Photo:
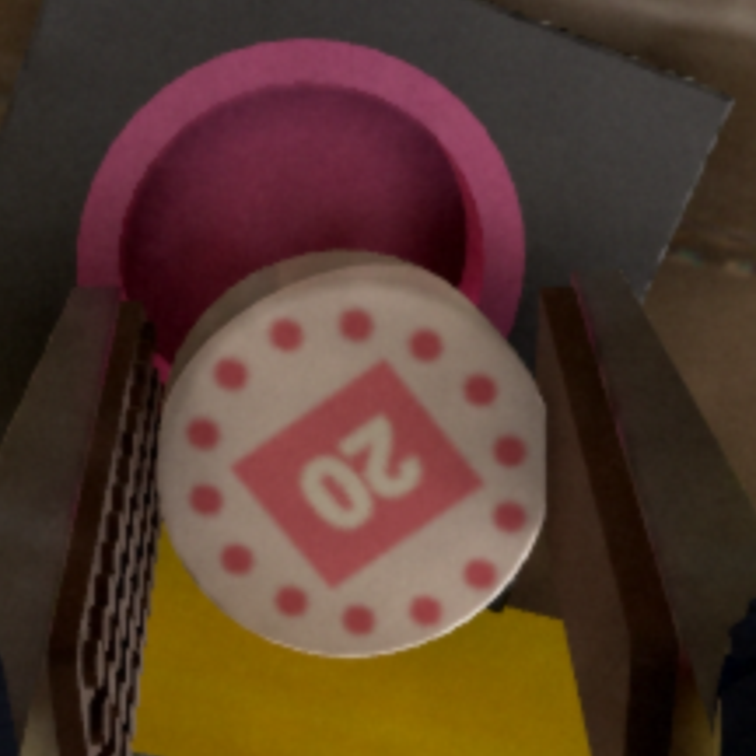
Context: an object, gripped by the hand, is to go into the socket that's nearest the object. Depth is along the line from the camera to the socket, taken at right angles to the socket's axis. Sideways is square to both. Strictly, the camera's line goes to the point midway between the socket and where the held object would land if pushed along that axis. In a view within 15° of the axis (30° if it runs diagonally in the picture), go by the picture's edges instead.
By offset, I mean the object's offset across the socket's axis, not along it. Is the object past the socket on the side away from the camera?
Yes
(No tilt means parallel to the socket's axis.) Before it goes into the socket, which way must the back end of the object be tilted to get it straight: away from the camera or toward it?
The back end must be tilted 3° away from the camera.
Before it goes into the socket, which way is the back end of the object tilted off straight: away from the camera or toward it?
The back end is tilted 3° toward the camera.
